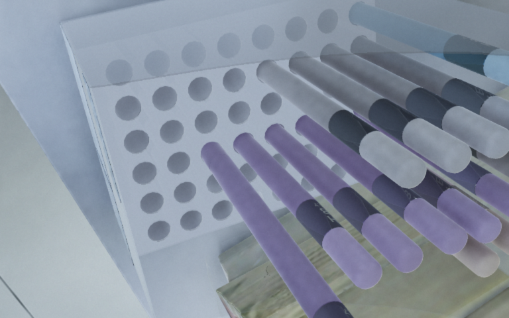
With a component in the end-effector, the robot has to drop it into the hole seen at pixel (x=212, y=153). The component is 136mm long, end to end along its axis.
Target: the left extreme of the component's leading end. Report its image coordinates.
[199, 152]
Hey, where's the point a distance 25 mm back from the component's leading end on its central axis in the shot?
[231, 179]
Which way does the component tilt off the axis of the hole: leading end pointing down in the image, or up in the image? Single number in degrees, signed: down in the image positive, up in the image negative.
0
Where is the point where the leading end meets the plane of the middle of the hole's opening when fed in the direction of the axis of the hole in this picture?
[203, 141]
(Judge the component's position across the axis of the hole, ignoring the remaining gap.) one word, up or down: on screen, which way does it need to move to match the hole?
down
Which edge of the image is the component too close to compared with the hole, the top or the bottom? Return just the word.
top
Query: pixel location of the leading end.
[210, 150]
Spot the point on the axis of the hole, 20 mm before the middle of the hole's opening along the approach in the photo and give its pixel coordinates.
[229, 174]
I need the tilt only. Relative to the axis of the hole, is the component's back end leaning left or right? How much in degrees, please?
1° left
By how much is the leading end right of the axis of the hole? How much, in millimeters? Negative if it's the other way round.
-3.3
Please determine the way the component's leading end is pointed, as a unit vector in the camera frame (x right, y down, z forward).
[-0.35, -0.41, 0.84]
